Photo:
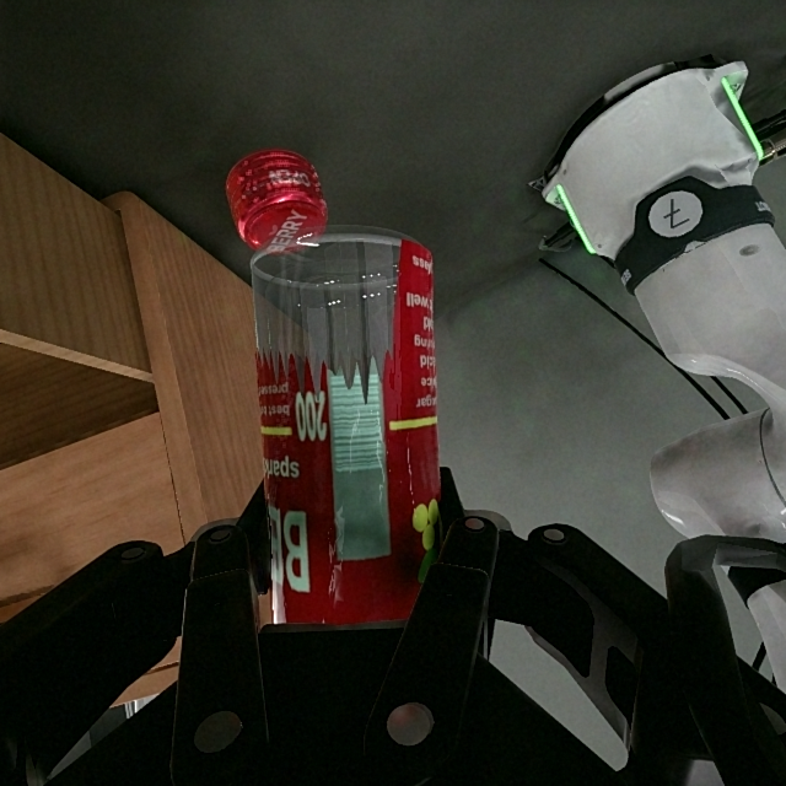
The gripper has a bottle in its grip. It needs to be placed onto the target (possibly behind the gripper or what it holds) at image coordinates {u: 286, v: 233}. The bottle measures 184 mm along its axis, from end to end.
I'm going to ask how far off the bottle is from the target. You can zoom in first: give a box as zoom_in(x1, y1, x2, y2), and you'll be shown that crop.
zoom_in(120, 80, 610, 570)
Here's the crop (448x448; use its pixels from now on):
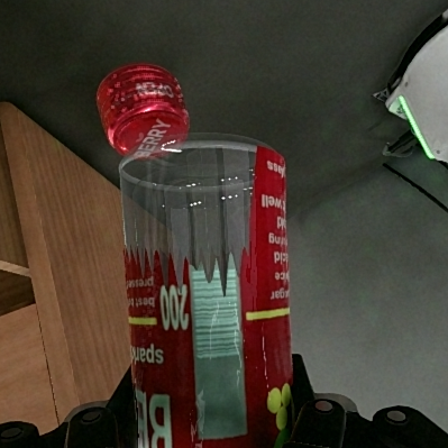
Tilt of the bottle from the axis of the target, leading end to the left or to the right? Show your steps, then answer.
Leading end at x=202, y=157
50 mm back along its center line: x=209, y=307
If it were straight, that would be at x=247, y=298
The difference has a component of 38.0 px to the left
At about 3.14 px/mm, that's 38.0 / 3.14 = 12.1 mm
Its tail end leans asin(12.1 / 50) = 14° that way, so its leading end points to the right
=> Right
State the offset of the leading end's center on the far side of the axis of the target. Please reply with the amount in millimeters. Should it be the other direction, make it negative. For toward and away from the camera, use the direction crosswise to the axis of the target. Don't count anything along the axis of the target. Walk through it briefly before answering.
Leading end at x=202, y=157, target at x=152, y=140
Gap along the axis ≈ 10.1 mm
Pushed straight on, it lands at x=194, y=131
Its miss has a component of 3.0 px further from the camera
Scale that way ≈ 1.8 px/mm
Offset = 3.0 / 1.8 = 1.7 mm
=> 1.7
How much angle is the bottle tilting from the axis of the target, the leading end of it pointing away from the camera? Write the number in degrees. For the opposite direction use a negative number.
-13
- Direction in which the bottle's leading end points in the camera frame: [-0.05, -1.00, 0.00]
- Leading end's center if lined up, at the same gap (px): x=159, y=166
